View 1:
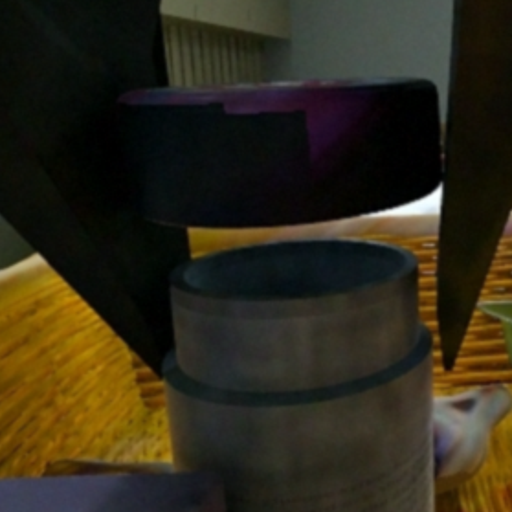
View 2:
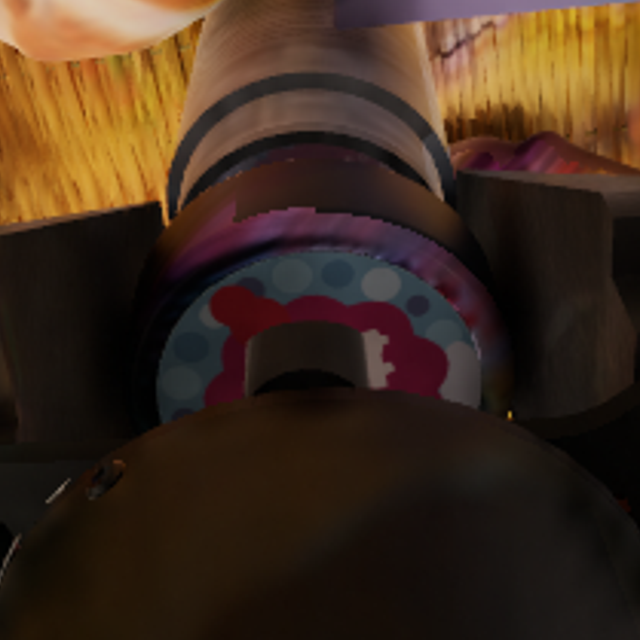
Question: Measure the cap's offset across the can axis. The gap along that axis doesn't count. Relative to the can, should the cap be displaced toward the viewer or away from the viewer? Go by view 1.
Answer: Toward the viewer
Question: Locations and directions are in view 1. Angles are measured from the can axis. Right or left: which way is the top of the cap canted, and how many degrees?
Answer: Left, 3.0 degrees
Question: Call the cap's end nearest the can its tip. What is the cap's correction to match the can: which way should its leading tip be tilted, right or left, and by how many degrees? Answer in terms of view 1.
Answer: Left, 3.0 degrees
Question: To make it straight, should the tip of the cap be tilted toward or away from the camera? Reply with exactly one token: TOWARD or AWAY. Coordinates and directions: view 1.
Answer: TOWARD
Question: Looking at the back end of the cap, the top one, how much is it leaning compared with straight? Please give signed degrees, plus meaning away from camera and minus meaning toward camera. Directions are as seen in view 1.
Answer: -4.7°
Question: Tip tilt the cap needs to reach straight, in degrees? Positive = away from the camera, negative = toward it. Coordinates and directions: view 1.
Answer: -4.7°
